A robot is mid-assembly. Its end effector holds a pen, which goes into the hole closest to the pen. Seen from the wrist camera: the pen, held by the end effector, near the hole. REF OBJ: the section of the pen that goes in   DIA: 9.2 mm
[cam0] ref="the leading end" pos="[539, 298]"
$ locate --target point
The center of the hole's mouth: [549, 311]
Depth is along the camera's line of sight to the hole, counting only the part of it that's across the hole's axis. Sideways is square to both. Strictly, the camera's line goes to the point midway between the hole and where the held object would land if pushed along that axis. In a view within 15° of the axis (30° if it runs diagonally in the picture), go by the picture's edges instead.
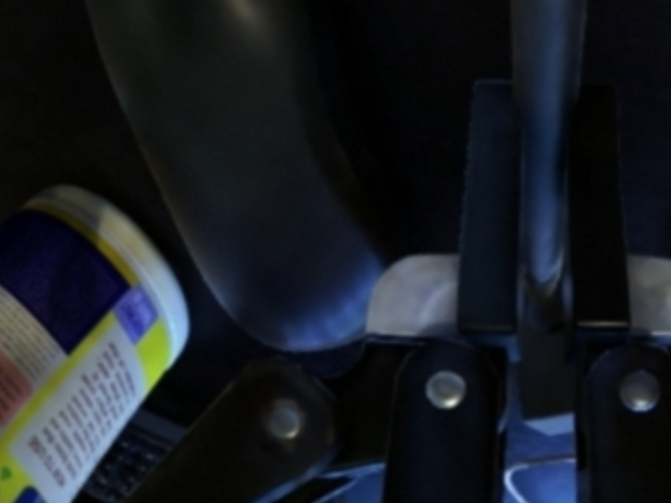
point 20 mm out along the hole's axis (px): [537, 286]
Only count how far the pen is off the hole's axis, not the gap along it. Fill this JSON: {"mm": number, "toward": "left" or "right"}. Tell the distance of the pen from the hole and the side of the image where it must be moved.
{"mm": 0.7, "toward": "right"}
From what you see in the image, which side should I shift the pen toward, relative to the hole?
The right
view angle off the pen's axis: 22°
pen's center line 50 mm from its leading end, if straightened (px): [495, 214]
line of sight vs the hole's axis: 17°
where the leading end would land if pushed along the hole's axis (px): [541, 301]
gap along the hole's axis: 2.8 mm
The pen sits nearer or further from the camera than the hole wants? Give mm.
Further, 3.3 mm.
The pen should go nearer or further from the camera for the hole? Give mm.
Nearer, 3.3 mm.
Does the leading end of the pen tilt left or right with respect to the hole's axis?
left
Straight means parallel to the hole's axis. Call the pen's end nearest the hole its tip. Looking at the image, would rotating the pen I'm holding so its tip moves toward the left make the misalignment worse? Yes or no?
Yes
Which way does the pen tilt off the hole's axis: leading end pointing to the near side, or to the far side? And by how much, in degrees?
near side, 1°
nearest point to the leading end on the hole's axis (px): [548, 308]
